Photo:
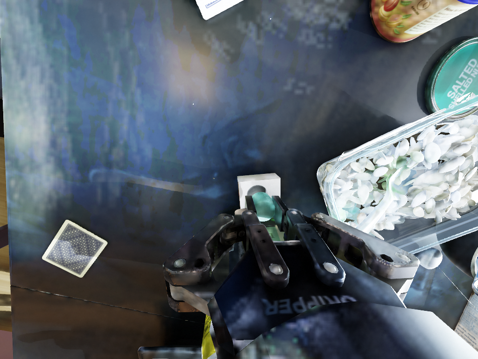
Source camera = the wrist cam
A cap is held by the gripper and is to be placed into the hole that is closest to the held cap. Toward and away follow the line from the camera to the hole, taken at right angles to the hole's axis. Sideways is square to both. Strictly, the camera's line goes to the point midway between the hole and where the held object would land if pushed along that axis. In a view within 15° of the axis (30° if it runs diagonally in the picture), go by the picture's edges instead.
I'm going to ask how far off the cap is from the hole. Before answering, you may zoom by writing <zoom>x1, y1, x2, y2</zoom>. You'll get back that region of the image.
<zoom>220, 160, 320, 260</zoom>
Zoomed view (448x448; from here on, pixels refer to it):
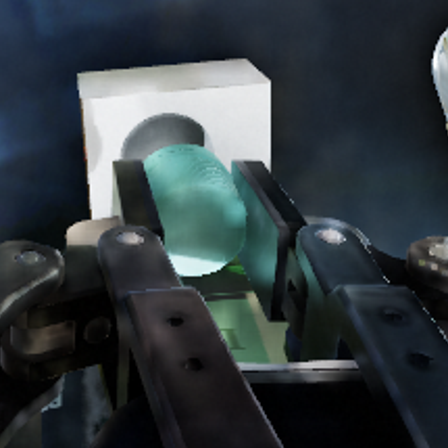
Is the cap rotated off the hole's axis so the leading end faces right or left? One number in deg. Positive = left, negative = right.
-2
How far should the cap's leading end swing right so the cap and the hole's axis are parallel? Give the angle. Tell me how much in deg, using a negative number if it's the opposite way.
-2
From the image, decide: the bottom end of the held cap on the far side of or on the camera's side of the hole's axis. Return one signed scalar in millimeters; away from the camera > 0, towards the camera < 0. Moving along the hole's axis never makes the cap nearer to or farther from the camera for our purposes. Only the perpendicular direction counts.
+1.6
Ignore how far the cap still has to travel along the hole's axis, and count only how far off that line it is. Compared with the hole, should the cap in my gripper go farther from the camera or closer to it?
It should go closer to the camera.
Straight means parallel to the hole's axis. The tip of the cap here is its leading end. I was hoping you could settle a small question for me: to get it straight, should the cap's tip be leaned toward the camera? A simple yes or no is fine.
No
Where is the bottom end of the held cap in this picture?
[180, 186]
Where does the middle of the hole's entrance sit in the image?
[166, 158]
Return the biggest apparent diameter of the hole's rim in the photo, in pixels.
95
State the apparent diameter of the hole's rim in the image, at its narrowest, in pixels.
87
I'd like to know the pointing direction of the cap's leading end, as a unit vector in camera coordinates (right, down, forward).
[-0.04, -0.37, 0.93]
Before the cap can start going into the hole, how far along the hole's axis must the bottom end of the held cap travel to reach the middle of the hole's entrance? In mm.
16.2 mm
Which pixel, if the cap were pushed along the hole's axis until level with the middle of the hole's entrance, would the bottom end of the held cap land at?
[170, 162]
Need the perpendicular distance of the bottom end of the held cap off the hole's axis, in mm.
1.6
